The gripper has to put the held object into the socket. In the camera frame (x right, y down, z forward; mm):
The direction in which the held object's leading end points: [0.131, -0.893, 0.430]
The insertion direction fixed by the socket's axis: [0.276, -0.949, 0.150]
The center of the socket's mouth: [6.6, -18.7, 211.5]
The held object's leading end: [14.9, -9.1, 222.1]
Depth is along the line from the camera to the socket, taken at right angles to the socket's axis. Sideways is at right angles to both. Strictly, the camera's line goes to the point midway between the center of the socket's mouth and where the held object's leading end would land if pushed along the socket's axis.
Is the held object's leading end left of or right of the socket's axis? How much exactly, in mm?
10.3 mm right
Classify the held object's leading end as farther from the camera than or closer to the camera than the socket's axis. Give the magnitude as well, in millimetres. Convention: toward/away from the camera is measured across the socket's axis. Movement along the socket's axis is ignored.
11.8 mm farther
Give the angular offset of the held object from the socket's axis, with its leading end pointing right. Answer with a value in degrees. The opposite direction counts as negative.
-8
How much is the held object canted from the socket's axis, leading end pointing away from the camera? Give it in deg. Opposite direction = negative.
+17
